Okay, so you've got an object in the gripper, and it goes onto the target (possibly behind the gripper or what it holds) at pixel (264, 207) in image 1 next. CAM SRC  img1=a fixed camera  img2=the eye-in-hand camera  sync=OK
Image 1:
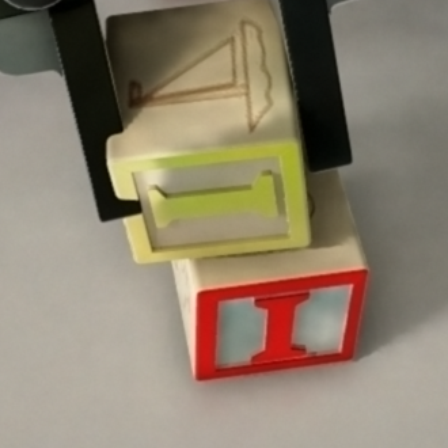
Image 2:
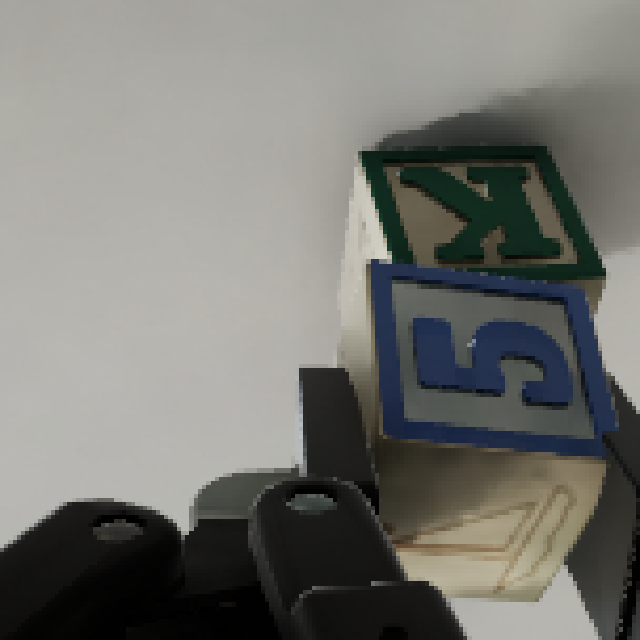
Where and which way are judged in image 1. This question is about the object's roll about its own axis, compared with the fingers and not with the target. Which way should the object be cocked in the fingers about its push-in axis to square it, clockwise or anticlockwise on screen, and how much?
anticlockwise, 8°
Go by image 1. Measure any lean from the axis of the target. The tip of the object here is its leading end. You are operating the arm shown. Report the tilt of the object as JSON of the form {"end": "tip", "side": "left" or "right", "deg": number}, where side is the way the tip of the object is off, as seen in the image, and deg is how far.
{"end": "tip", "side": "right", "deg": 7}
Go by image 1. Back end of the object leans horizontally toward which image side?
Left
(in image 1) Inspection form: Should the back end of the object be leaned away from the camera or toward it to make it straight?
The back end should be leaned 2° away from the camera.
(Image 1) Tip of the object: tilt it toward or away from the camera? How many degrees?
Toward, 2°
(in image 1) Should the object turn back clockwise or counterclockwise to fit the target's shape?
counterclockwise
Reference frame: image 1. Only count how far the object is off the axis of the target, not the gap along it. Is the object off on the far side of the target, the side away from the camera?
Yes
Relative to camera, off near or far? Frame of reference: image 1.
Far
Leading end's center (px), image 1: [217, 181]
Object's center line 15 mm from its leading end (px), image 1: [207, 129]
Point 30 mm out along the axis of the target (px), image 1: [273, 92]
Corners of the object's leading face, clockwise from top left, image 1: [130, 122], [293, 103], [312, 247], [135, 266]
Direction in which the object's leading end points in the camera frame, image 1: [0.16, 0.66, 0.74]
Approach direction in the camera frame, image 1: [0.03, 0.69, 0.73]
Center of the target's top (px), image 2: [487, 361]
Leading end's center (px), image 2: [445, 352]
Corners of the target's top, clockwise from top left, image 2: [399, 287], [612, 275], [562, 424], [370, 440]
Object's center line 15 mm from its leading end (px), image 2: [456, 438]
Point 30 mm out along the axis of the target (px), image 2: [546, 534]
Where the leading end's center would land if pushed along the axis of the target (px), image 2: [441, 340]
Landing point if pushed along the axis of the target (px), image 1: [216, 189]
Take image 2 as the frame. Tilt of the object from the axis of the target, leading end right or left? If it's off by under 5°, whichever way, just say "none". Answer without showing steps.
Right
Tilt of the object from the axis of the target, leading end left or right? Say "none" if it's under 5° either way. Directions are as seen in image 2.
Right
